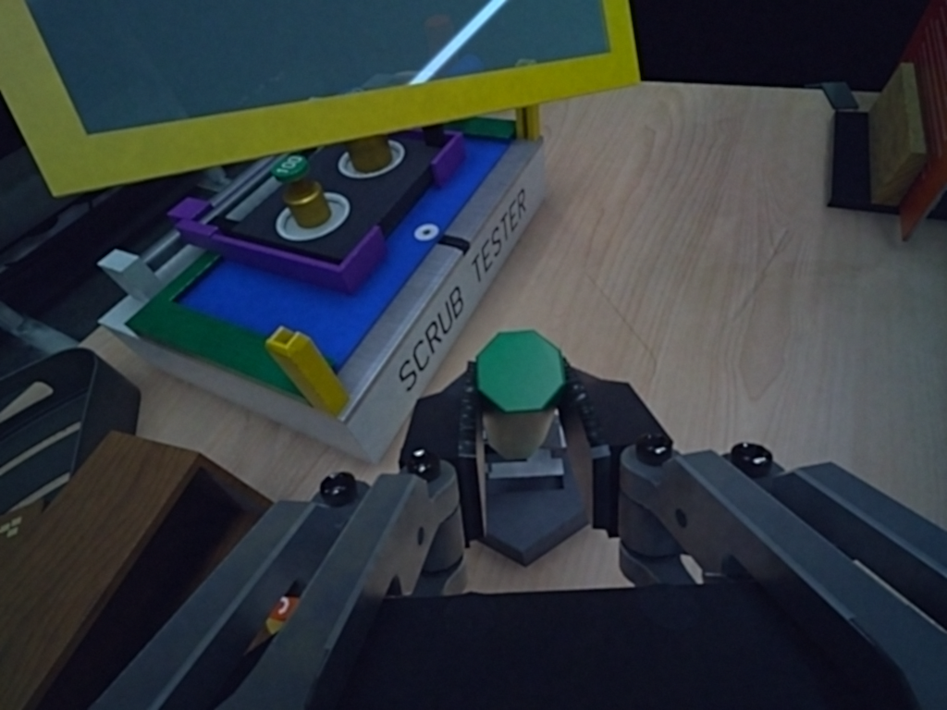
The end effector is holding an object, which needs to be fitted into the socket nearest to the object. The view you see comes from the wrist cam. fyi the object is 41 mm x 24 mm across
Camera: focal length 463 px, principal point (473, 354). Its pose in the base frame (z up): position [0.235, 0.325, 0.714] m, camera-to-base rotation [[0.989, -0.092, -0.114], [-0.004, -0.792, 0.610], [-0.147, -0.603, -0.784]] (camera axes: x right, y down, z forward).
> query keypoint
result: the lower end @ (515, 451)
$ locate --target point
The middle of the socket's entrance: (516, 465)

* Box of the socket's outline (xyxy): [472, 438, 564, 494]
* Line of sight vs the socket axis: 24.2°
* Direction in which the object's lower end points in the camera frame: [0.07, 0.36, 0.93]
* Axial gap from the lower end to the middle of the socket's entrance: 17 mm
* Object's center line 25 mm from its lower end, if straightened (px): (510, 424)
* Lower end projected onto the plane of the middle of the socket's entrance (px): (517, 466)
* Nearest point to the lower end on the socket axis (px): (513, 450)
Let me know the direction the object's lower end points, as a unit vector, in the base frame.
[-0.07, 0.29, -0.96]
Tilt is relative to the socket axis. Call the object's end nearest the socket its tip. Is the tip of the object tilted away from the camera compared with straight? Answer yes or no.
yes
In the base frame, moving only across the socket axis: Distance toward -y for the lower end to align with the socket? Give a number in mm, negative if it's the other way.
0
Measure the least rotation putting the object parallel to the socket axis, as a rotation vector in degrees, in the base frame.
[-17, -4, 0]
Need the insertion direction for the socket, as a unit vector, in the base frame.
[0.00, 0.00, -1.00]
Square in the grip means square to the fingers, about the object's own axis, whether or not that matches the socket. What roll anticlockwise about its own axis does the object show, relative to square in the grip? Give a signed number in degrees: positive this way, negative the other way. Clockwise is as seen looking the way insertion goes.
-0.6
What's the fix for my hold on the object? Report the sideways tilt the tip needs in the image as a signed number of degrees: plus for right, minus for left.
2.3°
